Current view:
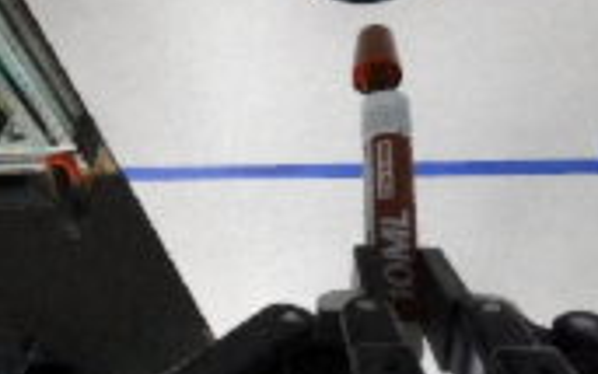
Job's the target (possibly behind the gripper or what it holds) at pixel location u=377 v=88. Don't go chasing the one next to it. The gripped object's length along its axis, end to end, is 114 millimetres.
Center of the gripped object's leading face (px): (385, 103)
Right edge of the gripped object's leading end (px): (410, 101)
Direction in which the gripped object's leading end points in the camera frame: [0.03, -0.94, 0.33]
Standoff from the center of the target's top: 6.0 mm
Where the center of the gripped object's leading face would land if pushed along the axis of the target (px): (384, 92)
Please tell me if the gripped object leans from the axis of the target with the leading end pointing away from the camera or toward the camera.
Toward
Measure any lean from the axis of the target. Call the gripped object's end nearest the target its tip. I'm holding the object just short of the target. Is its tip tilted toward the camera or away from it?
Toward the camera.
